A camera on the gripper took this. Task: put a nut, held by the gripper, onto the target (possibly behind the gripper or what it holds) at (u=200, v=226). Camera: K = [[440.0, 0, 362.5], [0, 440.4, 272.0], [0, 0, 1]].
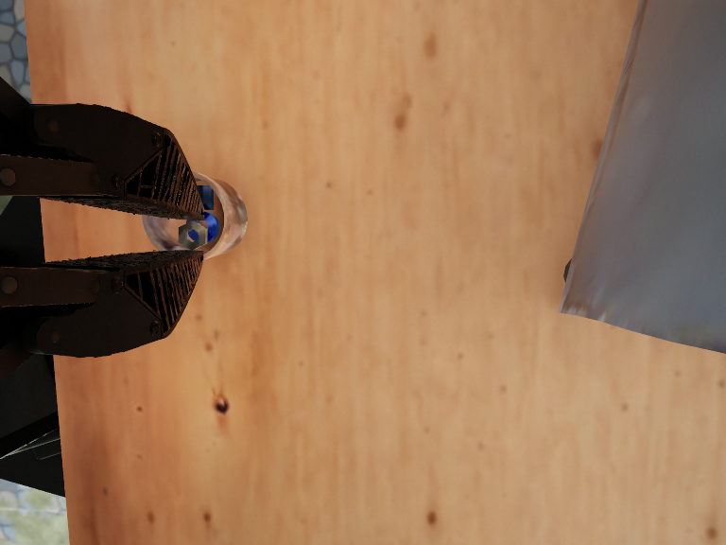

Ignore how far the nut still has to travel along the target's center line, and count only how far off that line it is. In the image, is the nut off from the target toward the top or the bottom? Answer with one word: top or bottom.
bottom

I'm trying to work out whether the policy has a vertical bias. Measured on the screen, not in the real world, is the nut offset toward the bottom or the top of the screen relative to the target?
Bottom

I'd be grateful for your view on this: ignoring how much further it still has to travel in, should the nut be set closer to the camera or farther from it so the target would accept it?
farther

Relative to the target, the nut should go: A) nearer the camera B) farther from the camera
B

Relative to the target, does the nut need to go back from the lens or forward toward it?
Back from the lens, 8.6 mm.

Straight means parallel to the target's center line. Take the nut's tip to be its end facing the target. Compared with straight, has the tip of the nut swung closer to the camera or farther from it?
farther

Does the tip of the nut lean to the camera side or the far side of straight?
It leans to the far side, by 17.7°.

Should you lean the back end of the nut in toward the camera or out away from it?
away
